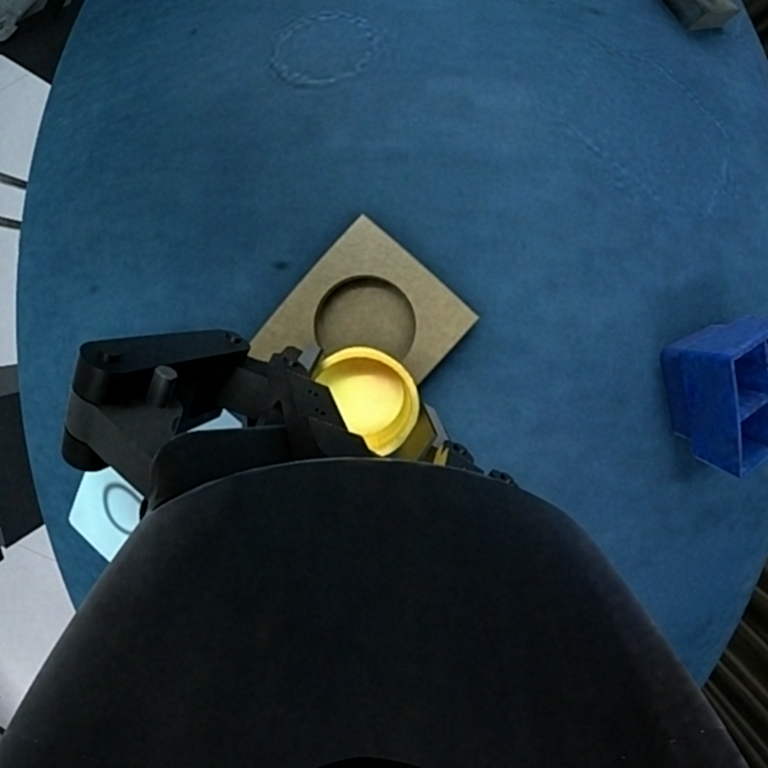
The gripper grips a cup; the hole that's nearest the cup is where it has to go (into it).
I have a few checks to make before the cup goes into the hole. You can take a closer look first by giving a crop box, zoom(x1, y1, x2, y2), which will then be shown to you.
zoom(220, 220, 580, 580)
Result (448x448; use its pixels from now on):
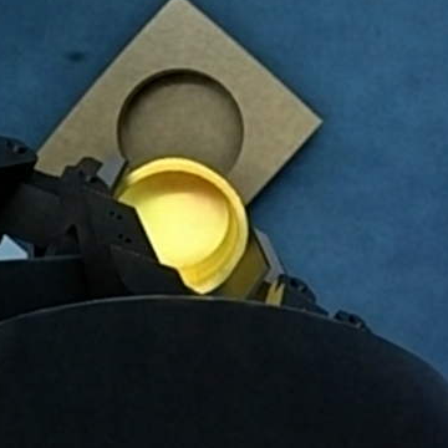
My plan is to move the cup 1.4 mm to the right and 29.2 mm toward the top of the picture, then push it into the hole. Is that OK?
Not yet. Swing the cup's rear end 4 deg to the left and 10 deg toward the top of the picture, pivoting on its leading end. Then make that move, and guide it straight in.
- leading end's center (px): x=174, y=215
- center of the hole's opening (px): x=179, y=131
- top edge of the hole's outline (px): x=179, y=68
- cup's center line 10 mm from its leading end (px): x=174, y=225
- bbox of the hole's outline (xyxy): [116, 68, 244, 195]
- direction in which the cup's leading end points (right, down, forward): [-0.04, -0.30, 0.95]
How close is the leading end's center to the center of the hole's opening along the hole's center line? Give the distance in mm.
Unclear from nearly end-on: probably 0 to 10 mm. A side view would settle it.
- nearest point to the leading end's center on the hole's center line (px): x=178, y=131
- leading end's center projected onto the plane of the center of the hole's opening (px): x=176, y=211
